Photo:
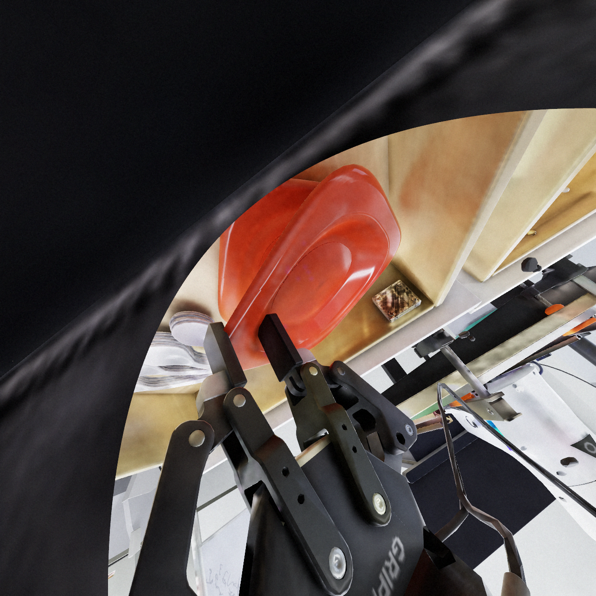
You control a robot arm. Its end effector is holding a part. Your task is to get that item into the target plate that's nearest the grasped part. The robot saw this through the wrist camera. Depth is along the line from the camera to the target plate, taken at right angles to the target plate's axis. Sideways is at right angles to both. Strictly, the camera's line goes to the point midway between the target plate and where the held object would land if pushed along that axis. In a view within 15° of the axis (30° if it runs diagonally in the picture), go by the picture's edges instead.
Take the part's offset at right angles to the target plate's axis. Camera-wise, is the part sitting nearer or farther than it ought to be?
nearer
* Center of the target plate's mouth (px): [303, 271]
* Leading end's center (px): [313, 286]
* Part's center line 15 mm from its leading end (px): [326, 298]
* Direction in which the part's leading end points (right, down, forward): [-0.61, -0.64, 0.46]
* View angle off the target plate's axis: 52.8°
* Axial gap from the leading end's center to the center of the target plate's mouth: 34.6 mm
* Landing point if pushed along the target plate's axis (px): [295, 259]
